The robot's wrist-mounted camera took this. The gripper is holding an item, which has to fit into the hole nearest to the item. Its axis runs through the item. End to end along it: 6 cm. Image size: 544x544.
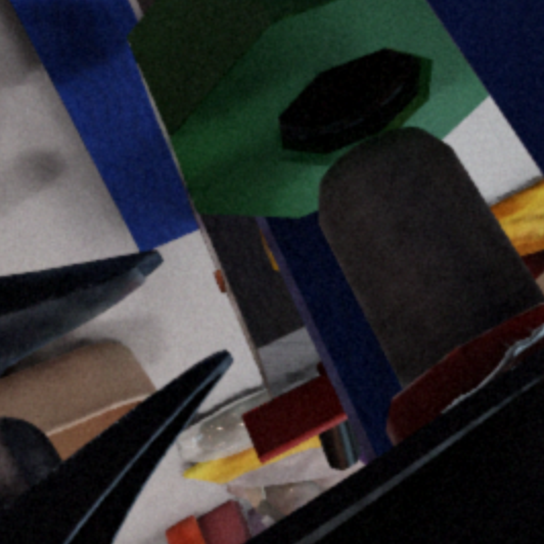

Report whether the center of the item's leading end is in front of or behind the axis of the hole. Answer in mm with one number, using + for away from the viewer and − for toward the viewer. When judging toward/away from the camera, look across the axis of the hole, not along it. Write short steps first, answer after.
Leading end at (374, 165), hole at (355, 108)
Gap along the axis ≈ 12.7 mm
Pushed straight in, it lands at (342, 107)
Its miss has a component of 6.8 px toward the viewer
Scale that way ≈ 2.84 px/mm
Offset = 6.8 / 2.84 = 2.4 mm
So: -2.4
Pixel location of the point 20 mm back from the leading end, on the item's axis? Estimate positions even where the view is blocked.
(432, 266)
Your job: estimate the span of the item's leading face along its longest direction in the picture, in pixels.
132 px
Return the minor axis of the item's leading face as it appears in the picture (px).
55 px
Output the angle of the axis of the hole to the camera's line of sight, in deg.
61°
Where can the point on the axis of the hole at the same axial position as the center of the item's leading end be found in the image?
(387, 165)
